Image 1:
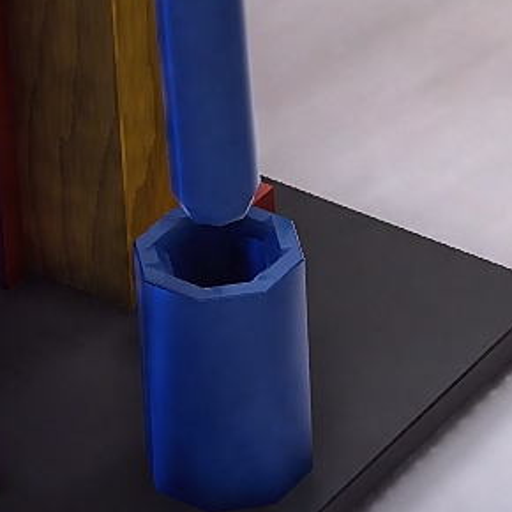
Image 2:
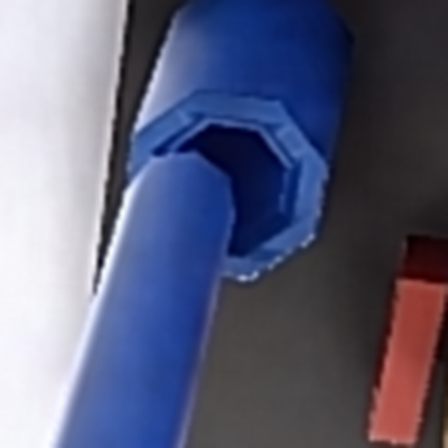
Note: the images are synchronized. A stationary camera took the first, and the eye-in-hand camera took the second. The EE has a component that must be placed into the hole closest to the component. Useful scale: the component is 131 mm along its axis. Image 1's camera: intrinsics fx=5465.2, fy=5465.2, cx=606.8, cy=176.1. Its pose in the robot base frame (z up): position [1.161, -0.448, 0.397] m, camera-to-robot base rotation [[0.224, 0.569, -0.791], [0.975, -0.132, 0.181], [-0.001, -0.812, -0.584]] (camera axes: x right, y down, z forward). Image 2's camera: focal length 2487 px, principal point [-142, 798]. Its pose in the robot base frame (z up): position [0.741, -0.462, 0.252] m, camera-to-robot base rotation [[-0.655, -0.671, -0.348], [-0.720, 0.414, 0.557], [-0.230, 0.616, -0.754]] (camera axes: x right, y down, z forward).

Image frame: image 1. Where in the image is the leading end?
[217, 208]

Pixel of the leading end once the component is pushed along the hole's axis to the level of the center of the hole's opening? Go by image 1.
[221, 273]

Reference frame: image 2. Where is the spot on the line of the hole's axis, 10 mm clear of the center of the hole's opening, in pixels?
[210, 235]

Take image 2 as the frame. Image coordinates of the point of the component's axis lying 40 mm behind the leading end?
[127, 405]

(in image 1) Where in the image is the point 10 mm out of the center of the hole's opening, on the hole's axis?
[214, 175]

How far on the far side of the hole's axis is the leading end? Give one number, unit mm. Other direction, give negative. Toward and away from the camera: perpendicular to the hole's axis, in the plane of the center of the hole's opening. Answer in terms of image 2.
-3.1

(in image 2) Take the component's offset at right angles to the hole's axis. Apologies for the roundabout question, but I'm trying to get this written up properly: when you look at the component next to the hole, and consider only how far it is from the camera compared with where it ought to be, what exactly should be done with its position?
Move it farther from the camera

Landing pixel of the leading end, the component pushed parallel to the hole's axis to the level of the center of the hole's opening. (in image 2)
[197, 146]

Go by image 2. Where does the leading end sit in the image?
[184, 188]

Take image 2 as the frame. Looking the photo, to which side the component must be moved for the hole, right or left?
Right

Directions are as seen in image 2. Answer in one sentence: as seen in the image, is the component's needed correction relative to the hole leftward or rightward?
Its needed correction is rightward.

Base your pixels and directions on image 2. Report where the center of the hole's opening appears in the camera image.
[224, 186]

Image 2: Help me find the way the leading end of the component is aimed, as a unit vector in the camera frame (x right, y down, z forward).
[0.21, -0.61, 0.77]

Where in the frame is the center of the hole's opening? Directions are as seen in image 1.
[218, 249]

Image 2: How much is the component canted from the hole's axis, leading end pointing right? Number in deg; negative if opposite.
-1

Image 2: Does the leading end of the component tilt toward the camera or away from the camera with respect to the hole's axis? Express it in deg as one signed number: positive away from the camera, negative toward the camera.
1

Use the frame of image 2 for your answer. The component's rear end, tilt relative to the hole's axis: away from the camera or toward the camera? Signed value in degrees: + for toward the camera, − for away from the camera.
1

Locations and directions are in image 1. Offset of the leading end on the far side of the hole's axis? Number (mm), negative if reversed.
-4.6

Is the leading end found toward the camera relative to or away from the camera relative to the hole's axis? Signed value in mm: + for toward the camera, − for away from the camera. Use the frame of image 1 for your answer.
4.6
